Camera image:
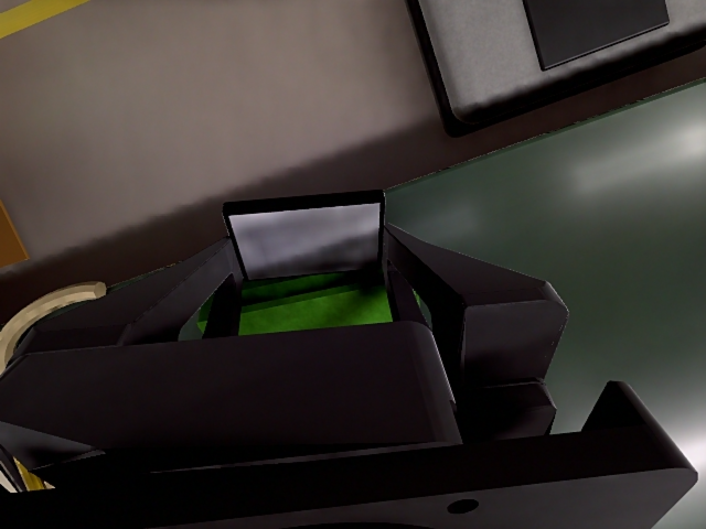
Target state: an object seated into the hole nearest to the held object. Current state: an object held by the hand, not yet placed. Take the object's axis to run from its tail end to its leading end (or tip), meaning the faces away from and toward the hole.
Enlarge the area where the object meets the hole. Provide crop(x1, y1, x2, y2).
crop(180, 130, 470, 420)
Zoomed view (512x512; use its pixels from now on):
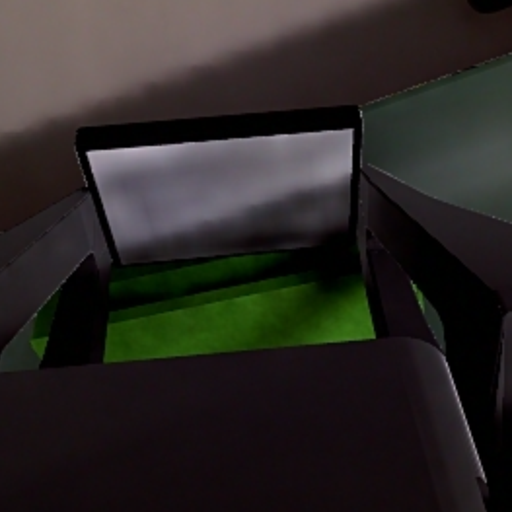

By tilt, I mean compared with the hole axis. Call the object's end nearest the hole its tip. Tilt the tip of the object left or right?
Right

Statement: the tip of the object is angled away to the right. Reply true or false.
false

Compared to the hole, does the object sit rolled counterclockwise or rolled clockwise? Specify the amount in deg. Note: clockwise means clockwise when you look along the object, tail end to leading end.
0 degrees

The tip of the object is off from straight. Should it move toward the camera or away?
toward

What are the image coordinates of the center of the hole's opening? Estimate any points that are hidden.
(200, 278)

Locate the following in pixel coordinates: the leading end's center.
(236, 248)

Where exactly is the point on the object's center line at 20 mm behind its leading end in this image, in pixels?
(226, 179)

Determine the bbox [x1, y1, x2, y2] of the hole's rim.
[77, 239, 325, 318]

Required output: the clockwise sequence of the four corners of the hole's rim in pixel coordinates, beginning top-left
(82, 288), (320, 239), (325, 267), (77, 318)

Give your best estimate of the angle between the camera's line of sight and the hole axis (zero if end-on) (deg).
47

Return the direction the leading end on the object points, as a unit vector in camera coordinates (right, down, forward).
[0.02, 0.67, 0.74]

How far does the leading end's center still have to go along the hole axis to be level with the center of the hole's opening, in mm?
5.0 mm

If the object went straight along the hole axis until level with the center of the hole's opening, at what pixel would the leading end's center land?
(241, 264)

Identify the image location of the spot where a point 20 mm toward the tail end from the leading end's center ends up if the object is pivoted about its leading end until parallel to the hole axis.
(209, 175)
